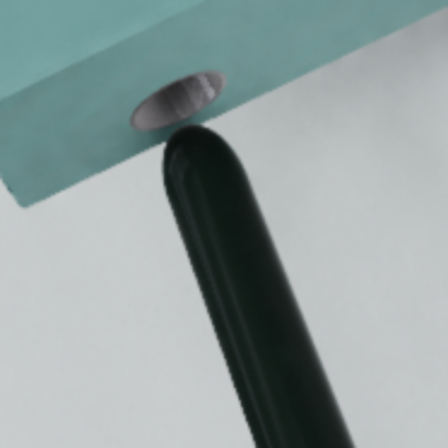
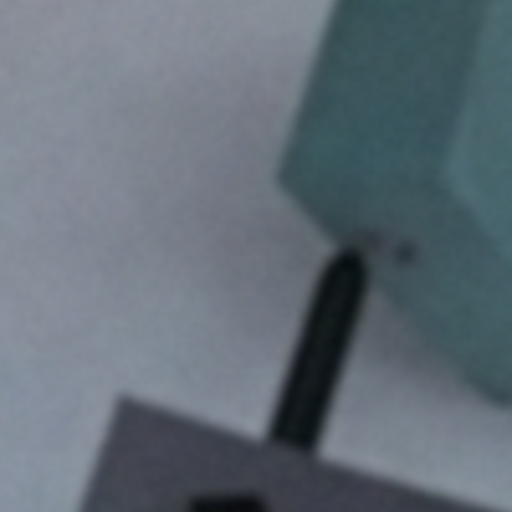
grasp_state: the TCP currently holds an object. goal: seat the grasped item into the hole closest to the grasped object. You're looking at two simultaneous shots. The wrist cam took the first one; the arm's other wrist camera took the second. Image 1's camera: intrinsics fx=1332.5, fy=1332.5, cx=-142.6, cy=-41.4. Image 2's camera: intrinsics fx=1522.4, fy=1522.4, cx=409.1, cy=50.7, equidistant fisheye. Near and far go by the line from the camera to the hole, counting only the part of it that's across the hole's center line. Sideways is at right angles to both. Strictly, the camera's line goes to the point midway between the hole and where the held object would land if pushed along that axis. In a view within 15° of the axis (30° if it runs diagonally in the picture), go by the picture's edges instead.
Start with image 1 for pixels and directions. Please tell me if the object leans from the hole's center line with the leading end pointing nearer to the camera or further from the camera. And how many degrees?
further, 5°
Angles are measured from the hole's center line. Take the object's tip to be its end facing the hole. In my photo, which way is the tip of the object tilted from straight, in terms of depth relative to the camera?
Away from the camera
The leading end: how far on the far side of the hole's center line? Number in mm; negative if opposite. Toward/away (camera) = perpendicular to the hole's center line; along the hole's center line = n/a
+5.0
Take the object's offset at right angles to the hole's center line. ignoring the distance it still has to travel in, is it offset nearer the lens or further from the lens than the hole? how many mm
further from the lens, 5.0 mm
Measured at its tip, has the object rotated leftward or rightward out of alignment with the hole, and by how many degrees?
Rightward, 8°
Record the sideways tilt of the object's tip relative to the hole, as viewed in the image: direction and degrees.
Right, 8°
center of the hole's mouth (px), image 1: (178, 101)
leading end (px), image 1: (184, 127)
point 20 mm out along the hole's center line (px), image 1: (290, 300)
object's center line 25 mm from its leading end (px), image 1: (282, 386)
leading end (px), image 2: (353, 251)
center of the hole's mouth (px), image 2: (385, 247)
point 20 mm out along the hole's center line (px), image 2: (349, 377)
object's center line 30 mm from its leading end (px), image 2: (294, 432)
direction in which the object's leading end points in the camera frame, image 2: [0.23, -0.71, 0.67]
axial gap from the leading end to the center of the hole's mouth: 0.6 mm
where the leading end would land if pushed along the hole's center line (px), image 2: (354, 247)
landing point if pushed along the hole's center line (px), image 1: (181, 121)
